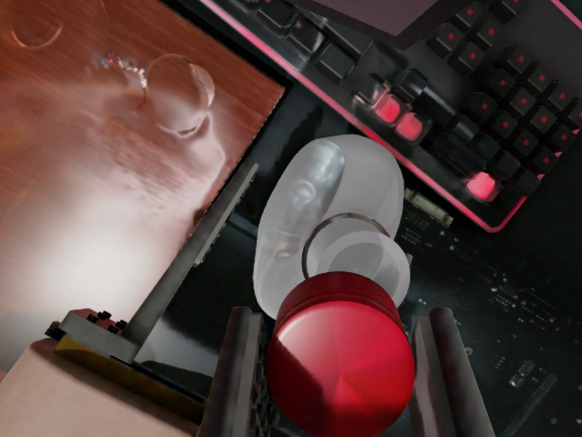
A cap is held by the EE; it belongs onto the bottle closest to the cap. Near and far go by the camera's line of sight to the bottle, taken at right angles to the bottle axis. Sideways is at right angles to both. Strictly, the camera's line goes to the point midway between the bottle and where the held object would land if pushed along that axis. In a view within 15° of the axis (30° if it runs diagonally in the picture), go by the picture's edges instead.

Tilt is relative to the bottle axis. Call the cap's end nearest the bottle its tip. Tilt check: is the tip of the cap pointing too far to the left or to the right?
right
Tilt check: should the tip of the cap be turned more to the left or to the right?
left
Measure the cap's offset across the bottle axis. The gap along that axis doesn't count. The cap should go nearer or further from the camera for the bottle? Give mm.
Nearer, 5.1 mm.
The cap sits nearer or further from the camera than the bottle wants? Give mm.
Further, 5.1 mm.
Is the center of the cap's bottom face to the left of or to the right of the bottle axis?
Left
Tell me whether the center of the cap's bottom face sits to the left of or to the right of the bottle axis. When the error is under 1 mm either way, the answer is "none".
Left
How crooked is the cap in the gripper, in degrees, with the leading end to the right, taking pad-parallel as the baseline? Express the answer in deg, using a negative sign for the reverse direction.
1
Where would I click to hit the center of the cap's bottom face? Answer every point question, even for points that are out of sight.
[338, 333]
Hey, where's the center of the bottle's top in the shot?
[363, 278]
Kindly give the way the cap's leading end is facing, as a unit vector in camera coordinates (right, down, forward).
[0.07, -0.12, 0.99]
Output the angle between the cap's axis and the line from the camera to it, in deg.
25
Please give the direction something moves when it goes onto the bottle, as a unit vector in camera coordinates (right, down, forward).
[-0.10, -0.11, 0.99]
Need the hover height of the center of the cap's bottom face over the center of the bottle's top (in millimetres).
8.4
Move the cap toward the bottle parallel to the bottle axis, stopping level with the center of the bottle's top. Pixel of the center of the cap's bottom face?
[332, 318]
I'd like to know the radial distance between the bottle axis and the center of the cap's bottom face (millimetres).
13.2
